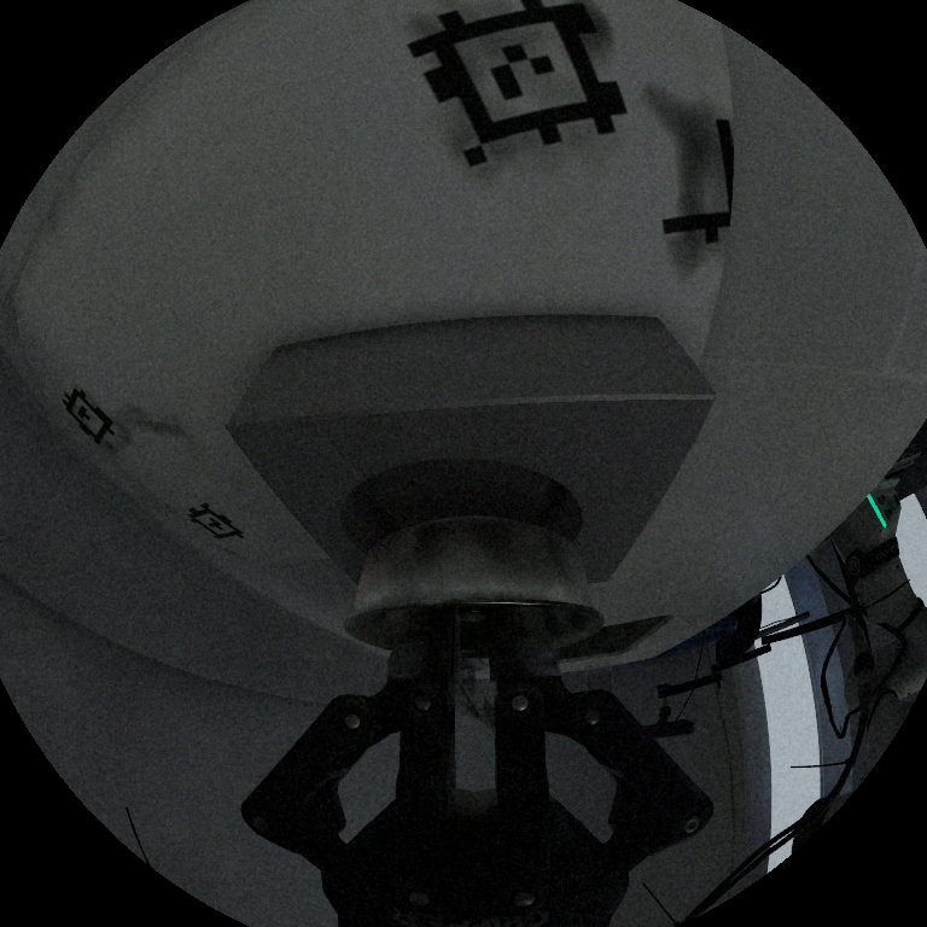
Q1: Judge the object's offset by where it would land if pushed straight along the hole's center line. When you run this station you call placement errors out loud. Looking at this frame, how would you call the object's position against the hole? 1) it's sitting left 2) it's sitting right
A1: 2
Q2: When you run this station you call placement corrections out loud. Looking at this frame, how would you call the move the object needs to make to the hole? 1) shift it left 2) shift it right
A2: 1
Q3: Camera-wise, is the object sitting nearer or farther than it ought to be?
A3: farther
